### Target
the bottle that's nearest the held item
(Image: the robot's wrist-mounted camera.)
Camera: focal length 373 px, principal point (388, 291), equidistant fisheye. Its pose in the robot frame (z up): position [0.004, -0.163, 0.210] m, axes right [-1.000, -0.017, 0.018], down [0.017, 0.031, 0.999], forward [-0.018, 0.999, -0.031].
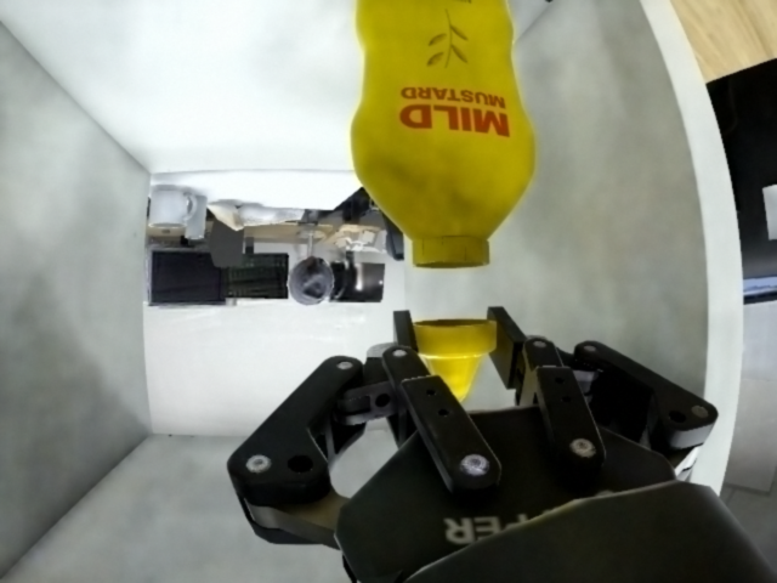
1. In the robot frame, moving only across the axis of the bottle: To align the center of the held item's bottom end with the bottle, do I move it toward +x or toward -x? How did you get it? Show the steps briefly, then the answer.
Move to the right ≈ -0.1 mm, along [-0.98, -0.19, 0.00]
Move further from the camera ≈ -6.2 mm, along [-0.19, 0.98, 0.00]
x: -0.1 × -0.98 + -6.2 × -0.19 = 1.3 mm
Final answer: +x
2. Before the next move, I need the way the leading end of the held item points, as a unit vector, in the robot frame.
[0.01, -0.03, -1.00]
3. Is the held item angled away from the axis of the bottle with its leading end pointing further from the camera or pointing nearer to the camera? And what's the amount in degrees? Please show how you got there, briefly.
If it were straight, the held item would be seen about 93° from end-on
It's seen about 95° from end-on
Its back end leans 95 - 93 = 2° further from the camera, so its leading end points nearer to the camera
Final answer: nearer, 2 deg
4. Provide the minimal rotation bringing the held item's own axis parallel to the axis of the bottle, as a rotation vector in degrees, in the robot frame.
[2, 1, 0]
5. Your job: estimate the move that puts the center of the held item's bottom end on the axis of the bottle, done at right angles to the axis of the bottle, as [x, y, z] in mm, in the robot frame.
[1.3, -6.1, 0.0]
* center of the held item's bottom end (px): (452, 322)
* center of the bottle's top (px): (450, 265)
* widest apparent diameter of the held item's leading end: 89 px
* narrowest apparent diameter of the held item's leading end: 8 px
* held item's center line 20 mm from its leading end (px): (452, 367)
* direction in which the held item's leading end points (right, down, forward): [-0.03, -1.00, 0.00]
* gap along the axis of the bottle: 24.0 mm
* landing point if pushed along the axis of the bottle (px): (450, 266)
